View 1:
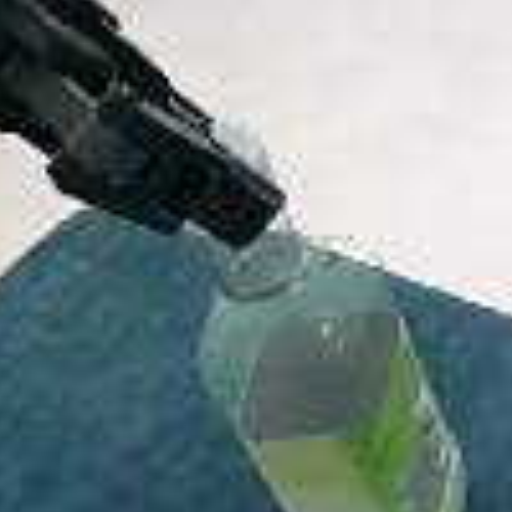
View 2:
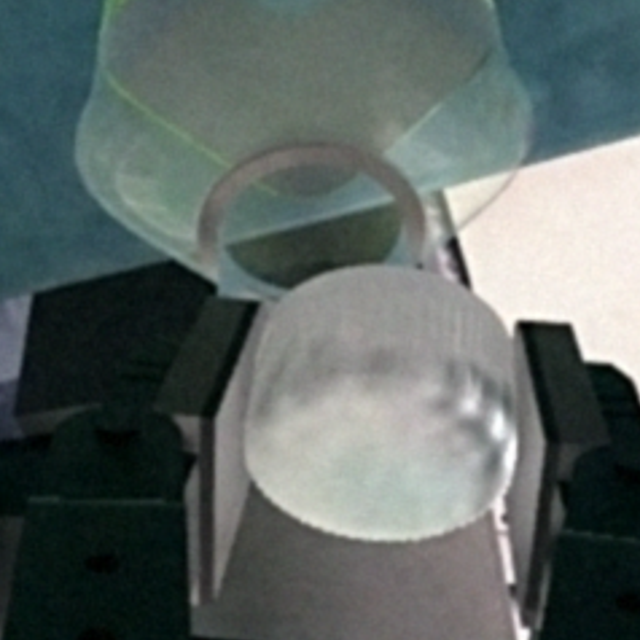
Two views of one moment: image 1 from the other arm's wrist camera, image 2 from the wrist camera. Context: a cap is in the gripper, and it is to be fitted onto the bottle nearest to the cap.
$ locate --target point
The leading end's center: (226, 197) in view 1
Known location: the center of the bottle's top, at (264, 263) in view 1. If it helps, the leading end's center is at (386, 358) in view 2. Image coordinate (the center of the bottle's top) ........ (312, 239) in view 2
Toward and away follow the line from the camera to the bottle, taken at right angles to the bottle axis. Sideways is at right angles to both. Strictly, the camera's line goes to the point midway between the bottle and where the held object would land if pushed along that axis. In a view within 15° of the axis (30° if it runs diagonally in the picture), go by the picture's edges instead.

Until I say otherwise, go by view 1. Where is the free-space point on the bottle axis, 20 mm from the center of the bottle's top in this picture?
(241, 215)
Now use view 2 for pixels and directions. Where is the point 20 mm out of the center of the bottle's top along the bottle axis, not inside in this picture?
(320, 341)
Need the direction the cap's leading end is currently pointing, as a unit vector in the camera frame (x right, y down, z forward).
[0.03, -0.56, 0.83]
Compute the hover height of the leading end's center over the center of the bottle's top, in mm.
23.5 mm
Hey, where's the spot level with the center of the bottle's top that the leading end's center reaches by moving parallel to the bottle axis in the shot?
(370, 236)
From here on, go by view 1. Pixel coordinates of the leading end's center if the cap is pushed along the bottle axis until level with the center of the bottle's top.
(253, 252)
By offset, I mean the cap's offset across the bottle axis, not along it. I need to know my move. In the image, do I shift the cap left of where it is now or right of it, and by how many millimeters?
Right of it, 1.6 mm
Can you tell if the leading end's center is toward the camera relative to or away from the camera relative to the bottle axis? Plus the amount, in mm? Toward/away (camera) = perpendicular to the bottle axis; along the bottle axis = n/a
Away, 7.9 mm
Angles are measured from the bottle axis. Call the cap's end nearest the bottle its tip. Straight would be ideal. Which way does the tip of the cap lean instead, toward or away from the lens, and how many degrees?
Away from the lens, 9°
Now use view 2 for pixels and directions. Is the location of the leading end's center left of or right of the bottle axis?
Right
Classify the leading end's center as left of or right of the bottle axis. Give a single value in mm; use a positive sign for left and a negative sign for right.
-8.1
